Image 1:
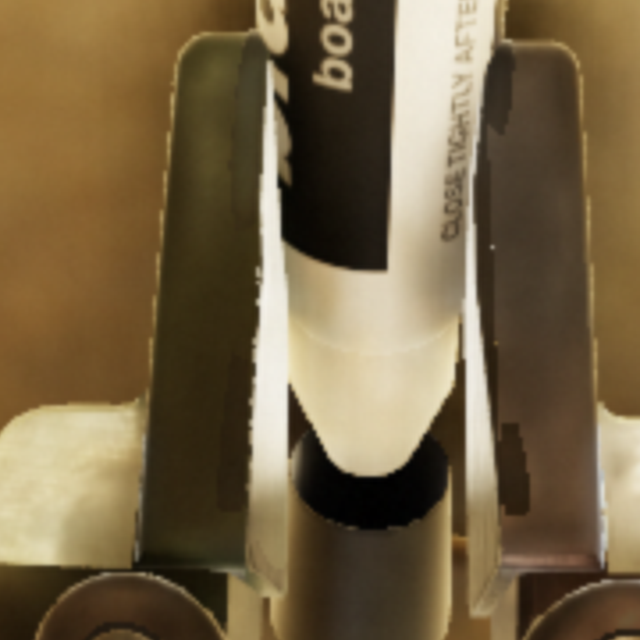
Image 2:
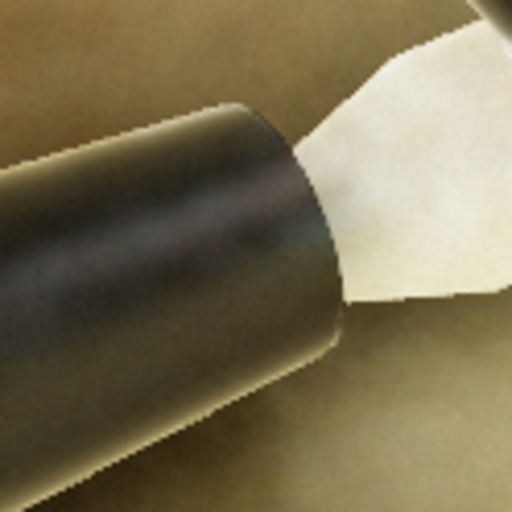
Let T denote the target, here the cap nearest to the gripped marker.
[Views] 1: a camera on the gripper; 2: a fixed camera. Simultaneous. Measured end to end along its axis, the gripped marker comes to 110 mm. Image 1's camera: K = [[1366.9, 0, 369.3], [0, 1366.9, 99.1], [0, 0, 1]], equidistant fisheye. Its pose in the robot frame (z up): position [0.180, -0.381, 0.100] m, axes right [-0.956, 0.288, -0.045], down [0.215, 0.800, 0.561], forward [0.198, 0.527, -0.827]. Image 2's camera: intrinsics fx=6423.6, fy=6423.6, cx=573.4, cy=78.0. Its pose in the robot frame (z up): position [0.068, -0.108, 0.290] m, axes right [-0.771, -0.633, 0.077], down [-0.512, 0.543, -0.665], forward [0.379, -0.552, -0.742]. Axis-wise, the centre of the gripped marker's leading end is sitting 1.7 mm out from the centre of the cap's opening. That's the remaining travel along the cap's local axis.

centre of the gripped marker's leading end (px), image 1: [369, 443]
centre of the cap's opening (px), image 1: [369, 470]
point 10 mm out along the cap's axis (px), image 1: [374, 395]
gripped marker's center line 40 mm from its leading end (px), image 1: [379, 75]
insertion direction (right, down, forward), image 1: [-0.04, 0.83, 0.56]
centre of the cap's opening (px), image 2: [273, 229]
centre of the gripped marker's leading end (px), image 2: [296, 238]
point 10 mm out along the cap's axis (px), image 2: [428, 167]
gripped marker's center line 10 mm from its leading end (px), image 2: [447, 172]
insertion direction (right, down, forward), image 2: [-0.85, 0.34, -0.40]
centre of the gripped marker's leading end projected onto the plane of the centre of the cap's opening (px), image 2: [270, 248]
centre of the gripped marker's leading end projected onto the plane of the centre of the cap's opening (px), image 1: [368, 455]

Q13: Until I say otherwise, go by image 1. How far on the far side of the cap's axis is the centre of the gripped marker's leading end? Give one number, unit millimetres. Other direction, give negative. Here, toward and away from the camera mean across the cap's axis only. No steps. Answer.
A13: 1.9

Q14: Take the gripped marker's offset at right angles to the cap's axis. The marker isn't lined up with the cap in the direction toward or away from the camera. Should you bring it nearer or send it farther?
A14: Nearer

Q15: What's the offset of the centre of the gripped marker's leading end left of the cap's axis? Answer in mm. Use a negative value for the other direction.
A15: 0.2

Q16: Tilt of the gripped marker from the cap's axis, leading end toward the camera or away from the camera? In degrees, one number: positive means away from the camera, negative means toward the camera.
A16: 0

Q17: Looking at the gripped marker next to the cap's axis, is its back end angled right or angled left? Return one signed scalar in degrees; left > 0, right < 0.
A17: 1
